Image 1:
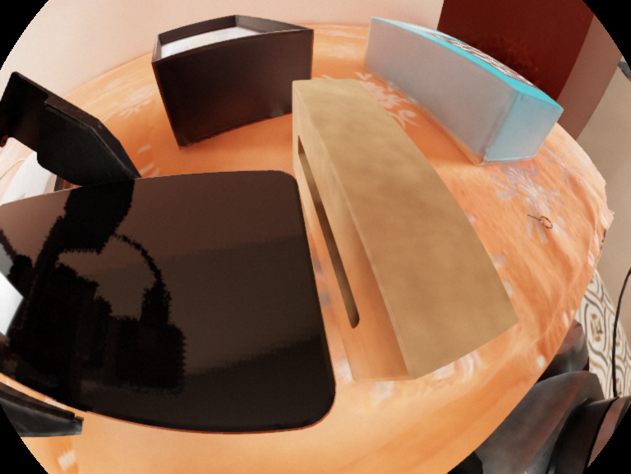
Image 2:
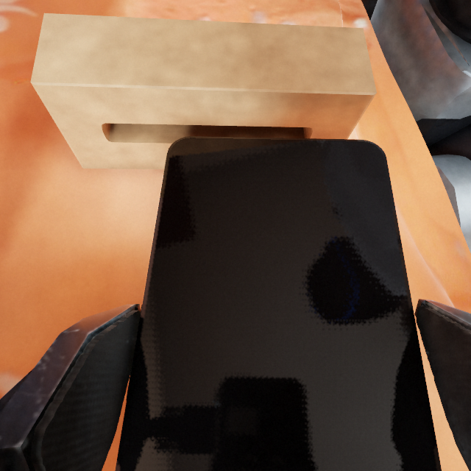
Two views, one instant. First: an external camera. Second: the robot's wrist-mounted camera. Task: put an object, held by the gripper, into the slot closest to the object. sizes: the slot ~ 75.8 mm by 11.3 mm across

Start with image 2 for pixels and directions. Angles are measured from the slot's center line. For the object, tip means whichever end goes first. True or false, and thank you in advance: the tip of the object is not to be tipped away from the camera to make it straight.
True

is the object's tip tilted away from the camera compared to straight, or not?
yes

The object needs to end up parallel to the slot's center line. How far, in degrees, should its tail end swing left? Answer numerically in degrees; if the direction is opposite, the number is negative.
-4

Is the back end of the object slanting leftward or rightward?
It slants leftward.

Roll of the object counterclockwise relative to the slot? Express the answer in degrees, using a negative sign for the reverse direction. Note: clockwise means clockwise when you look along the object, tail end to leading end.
6

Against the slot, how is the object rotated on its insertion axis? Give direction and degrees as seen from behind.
Anticlockwise 6°

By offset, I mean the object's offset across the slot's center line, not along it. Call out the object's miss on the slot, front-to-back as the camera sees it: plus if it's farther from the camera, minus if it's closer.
-4 mm

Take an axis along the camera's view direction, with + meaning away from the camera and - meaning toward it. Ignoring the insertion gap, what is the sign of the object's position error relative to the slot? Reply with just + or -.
-
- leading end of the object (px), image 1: (312, 267)
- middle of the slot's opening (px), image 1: (320, 211)
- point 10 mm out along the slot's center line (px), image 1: (289, 216)
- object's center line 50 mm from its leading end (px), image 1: (124, 273)
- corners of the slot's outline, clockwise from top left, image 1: (298, 132), (361, 321), (352, 330), (298, 154)
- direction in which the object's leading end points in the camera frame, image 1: [0.98, -0.04, 0.20]
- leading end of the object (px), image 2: (274, 143)
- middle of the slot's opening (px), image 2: (209, 135)
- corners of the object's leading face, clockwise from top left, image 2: (177, 133), (375, 137), (367, 153), (181, 149)
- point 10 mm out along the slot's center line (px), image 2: (210, 158)
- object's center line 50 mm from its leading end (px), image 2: (274, 281)
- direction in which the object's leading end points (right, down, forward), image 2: [0.05, -0.90, 0.44]
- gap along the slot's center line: 8 mm
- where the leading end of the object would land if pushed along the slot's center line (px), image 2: (272, 124)
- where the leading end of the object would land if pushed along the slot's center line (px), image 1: (343, 261)

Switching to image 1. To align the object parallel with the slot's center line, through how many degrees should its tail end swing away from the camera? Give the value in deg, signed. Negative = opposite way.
2
